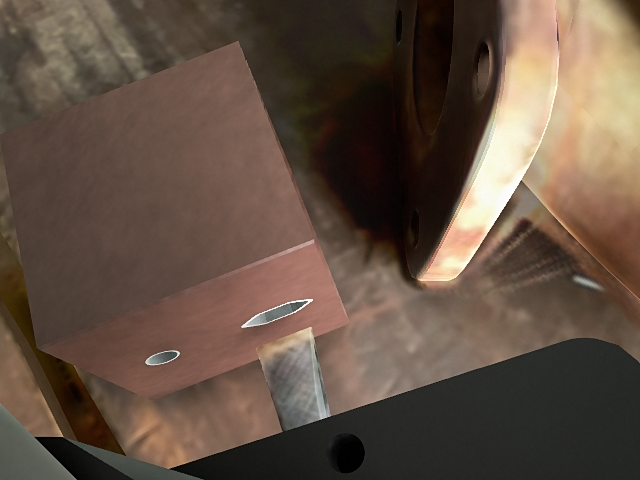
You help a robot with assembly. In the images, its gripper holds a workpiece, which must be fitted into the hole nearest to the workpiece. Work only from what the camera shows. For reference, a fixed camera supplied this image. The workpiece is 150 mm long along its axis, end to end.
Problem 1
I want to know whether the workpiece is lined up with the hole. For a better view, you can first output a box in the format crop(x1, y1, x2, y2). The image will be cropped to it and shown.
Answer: crop(200, 300, 340, 440)
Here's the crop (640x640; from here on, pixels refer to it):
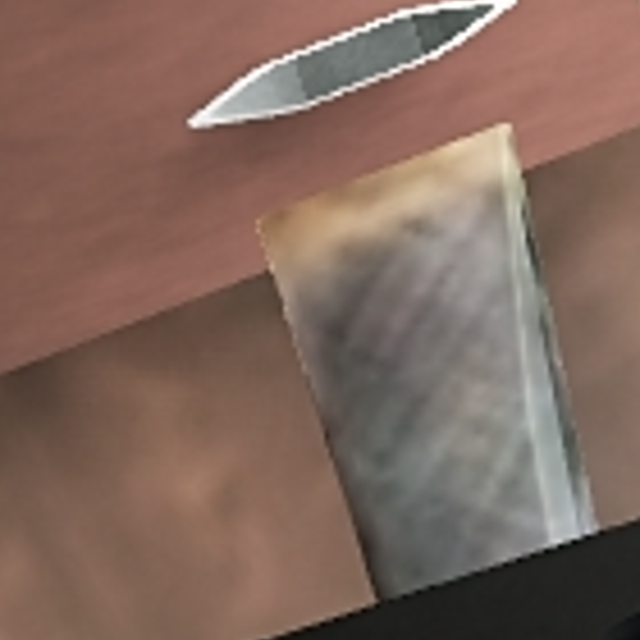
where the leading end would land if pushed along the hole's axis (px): (345, 63)
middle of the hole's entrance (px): (352, 60)
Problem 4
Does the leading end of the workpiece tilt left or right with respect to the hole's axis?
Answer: right
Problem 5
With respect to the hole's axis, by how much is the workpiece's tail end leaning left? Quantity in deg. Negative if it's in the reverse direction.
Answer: 3.4
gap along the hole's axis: 7.3 mm
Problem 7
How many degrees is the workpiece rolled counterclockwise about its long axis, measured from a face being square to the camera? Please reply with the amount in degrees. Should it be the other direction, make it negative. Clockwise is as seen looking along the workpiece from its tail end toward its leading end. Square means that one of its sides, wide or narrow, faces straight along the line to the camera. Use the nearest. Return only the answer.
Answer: 12.7
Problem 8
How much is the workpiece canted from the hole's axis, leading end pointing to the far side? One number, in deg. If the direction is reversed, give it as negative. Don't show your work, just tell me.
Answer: 7.2
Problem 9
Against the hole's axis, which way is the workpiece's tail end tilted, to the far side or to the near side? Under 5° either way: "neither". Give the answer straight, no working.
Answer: near side
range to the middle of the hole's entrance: 19.4 cm
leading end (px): (382, 173)
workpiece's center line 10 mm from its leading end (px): (423, 325)
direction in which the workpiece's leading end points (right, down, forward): [-0.26, -0.81, 0.53]
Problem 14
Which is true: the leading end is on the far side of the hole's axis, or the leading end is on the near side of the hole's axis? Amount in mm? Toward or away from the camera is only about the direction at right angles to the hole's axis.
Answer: 0.1 mm to the far side
